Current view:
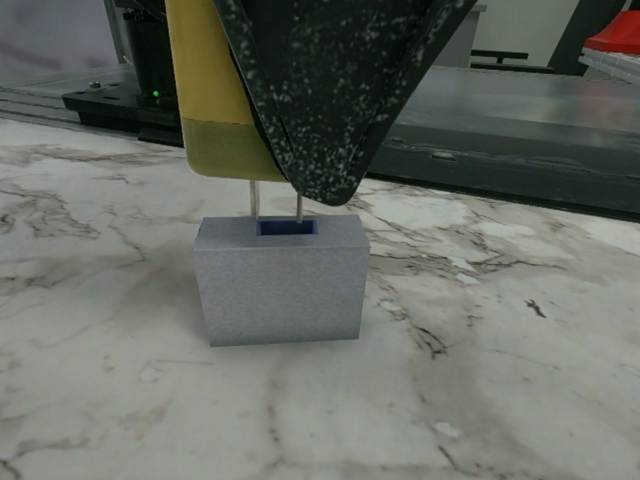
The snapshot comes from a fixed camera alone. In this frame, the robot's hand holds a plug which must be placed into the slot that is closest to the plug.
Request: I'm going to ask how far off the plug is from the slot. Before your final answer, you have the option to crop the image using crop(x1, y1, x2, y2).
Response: crop(220, 160, 350, 290)
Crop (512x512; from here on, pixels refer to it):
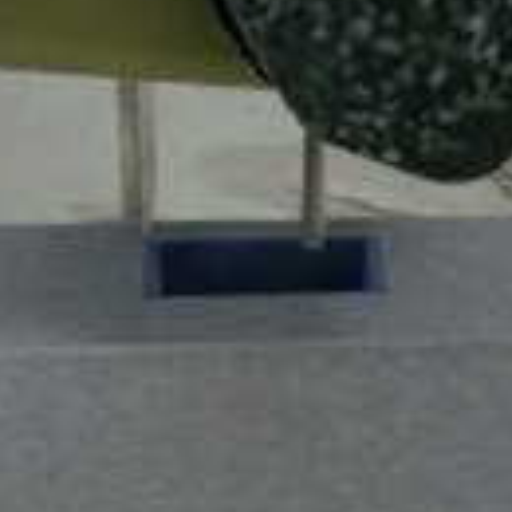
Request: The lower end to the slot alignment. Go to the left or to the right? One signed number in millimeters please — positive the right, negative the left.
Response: 2.6
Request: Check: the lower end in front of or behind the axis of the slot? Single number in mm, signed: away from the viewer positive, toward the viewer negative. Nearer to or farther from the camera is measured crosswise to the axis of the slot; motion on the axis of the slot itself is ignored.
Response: 2.3
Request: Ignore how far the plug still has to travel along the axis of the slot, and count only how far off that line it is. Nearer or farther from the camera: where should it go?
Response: nearer
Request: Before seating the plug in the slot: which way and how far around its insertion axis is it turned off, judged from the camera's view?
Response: clockwise 8°
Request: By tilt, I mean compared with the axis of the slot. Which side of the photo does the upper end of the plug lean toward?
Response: The right.
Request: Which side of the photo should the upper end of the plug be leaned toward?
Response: The left.
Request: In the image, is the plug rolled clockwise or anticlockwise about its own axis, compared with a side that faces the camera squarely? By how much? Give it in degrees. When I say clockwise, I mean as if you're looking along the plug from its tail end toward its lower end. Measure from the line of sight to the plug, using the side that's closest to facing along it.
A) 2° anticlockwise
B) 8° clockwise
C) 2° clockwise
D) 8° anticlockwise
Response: B
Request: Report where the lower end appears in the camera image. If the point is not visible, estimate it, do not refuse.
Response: (227, 232)
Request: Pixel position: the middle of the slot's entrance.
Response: (263, 266)
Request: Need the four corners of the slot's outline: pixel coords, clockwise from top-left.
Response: (159, 242), (365, 238), (373, 291), (154, 296)
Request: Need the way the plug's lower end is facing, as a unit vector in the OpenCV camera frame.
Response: [-0.07, 0.85, 0.53]
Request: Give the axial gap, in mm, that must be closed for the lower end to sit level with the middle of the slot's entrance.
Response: 1.6 mm
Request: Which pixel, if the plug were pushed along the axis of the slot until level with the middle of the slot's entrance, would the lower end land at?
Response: (227, 251)
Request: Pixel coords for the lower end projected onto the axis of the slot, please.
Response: (263, 247)
